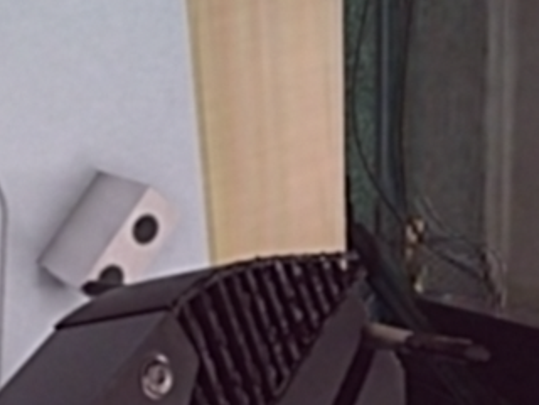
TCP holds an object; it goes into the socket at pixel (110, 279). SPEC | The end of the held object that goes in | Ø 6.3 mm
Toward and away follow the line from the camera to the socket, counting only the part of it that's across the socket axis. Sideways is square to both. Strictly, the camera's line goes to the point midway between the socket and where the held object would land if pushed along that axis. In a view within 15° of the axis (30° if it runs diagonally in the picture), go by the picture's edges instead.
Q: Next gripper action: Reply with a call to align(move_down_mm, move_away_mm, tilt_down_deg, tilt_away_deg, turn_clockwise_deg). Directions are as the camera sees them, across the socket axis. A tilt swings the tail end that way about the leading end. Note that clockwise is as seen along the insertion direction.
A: align(-6.6, 7.7, 9, 11, 0)
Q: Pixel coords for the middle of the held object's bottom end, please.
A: (87, 287)
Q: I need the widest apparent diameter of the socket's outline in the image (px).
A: 29 px
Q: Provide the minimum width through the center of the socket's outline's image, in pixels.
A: 23 px
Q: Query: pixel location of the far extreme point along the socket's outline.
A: (120, 285)
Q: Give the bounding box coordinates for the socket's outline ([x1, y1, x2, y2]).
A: [98, 265, 122, 293]
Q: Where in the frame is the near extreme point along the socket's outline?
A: (100, 273)
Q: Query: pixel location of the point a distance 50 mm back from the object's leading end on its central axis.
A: (157, 299)
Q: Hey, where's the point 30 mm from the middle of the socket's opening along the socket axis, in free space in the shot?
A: (158, 305)
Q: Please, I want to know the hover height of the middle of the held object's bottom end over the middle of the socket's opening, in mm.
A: 1 mm
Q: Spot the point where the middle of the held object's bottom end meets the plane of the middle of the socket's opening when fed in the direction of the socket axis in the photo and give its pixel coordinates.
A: (86, 286)
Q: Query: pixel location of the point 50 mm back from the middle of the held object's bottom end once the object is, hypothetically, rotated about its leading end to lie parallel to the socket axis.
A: (169, 336)
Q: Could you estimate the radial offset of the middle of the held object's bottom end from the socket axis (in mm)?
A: 10 mm
